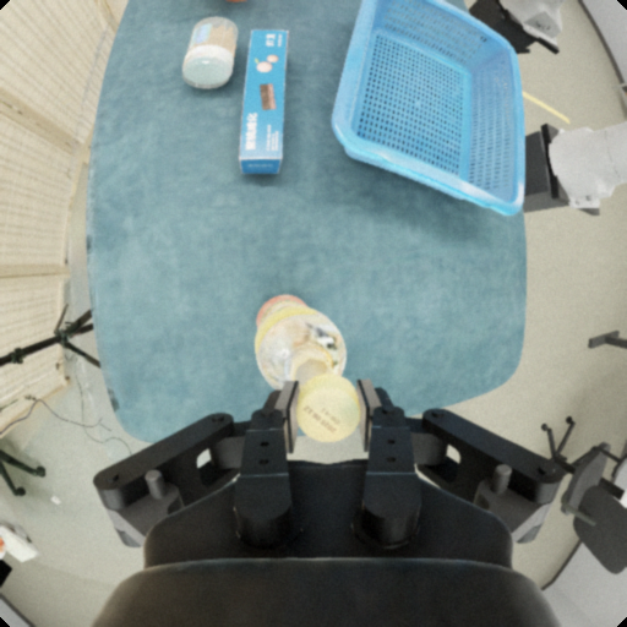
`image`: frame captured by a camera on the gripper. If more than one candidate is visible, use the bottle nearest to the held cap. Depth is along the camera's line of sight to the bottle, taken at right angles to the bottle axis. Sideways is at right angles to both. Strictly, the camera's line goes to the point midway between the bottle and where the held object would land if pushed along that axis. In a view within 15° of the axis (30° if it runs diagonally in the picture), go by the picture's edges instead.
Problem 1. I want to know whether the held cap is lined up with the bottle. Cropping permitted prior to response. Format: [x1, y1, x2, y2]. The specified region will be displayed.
[270, 330, 400, 460]
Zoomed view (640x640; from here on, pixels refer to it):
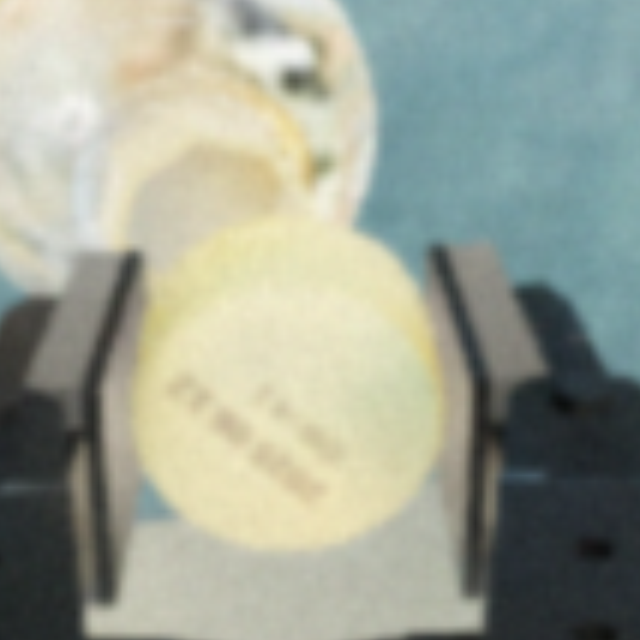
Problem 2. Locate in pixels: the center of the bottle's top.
(214, 232)
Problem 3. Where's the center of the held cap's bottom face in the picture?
(287, 352)
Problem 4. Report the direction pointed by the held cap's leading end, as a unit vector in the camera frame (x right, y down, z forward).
[0.04, -0.15, 0.99]
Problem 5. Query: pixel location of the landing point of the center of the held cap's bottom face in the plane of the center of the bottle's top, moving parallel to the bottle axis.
(242, 268)
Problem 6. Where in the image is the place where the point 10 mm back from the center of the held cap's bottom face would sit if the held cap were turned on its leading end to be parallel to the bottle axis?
(309, 392)
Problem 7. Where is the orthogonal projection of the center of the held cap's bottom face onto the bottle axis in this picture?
(256, 311)
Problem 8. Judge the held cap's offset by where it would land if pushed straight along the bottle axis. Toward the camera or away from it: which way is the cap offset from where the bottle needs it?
Away
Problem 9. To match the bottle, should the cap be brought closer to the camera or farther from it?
Closer
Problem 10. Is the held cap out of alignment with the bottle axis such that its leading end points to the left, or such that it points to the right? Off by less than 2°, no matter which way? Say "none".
Right
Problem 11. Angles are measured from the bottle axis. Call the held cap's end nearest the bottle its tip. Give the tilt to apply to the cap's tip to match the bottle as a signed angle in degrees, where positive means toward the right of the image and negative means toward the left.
-12°
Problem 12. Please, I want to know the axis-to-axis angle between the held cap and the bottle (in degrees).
12
